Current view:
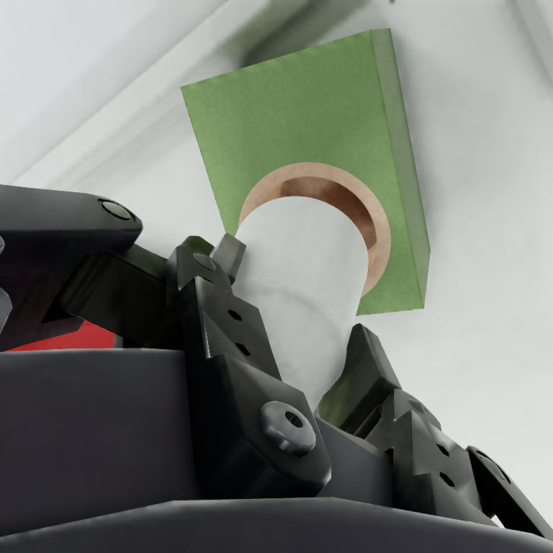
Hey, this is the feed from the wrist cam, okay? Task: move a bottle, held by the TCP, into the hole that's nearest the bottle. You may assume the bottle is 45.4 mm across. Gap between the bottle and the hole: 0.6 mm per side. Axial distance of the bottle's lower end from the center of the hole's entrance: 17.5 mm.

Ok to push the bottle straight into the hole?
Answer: Not yet. Swing the bottle's rear end 5° to the left and 5° toward the top of the picture, pivoting on its leading end. Then guide it straight in.

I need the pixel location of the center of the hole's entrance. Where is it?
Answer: (311, 239)

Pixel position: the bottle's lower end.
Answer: (299, 259)

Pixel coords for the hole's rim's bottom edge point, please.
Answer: (309, 297)

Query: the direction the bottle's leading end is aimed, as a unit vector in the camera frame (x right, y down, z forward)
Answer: [0.20, -0.49, 0.85]

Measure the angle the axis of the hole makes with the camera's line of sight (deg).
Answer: 25°

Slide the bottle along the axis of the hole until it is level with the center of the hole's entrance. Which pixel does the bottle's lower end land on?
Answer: (311, 241)
